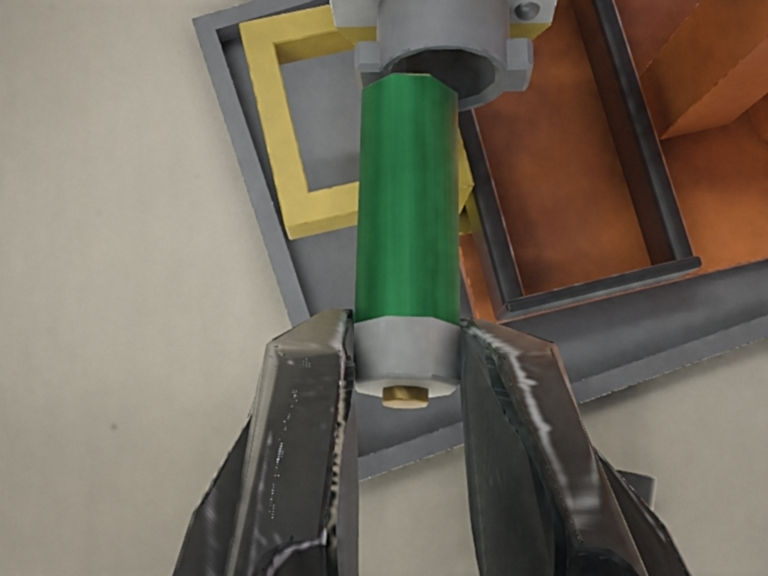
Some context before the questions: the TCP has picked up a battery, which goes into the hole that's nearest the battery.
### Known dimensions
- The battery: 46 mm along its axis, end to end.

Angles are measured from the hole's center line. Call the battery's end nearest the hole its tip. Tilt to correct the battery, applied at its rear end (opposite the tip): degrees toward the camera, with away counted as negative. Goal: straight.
-3°

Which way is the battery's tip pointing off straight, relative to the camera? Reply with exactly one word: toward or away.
away
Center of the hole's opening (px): [442, 81]
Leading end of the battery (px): [408, 97]
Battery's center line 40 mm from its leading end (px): [405, 360]
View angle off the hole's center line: 60°
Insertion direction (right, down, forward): [0.02, -0.97, 0.26]
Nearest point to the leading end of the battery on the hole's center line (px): [442, 95]
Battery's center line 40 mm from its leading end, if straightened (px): [406, 362]
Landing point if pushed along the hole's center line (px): [408, 83]
